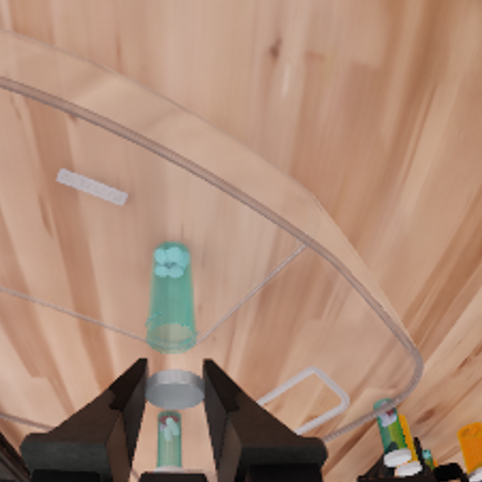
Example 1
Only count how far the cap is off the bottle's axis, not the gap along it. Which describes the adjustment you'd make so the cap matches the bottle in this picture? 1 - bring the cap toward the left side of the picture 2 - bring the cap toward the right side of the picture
1

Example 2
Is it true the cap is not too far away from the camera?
No
